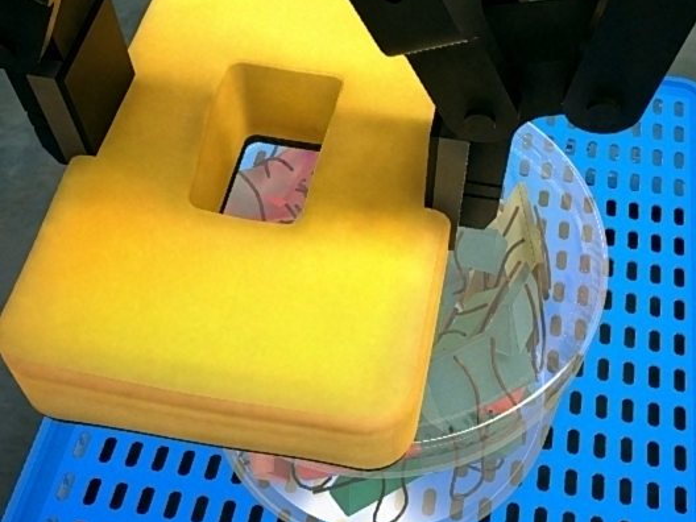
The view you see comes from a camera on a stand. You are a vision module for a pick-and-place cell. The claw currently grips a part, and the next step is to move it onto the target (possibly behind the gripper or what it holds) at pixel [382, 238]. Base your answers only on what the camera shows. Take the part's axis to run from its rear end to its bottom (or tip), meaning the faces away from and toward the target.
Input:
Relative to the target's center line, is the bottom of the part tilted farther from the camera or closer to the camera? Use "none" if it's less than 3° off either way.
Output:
none

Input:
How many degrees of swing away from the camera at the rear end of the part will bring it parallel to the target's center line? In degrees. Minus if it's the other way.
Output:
-1

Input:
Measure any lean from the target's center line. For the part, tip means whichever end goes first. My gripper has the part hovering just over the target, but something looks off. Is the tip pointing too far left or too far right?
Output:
Too far left.

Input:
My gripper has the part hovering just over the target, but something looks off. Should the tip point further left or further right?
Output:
Further right.

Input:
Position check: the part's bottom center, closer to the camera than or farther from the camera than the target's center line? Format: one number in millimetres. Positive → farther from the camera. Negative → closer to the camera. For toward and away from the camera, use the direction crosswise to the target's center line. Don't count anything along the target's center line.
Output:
7.1

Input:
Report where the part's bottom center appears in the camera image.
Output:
[284, 209]

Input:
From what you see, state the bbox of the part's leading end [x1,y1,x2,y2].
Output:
[18, 16, 480, 482]

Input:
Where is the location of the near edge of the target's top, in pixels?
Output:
[411, 456]

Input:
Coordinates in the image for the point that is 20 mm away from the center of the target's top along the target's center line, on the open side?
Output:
[381, 182]

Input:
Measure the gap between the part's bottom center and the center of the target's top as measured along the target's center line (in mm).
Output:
4.2 mm

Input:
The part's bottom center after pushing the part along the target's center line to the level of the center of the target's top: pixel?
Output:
[286, 220]

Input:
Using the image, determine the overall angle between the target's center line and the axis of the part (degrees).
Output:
2°
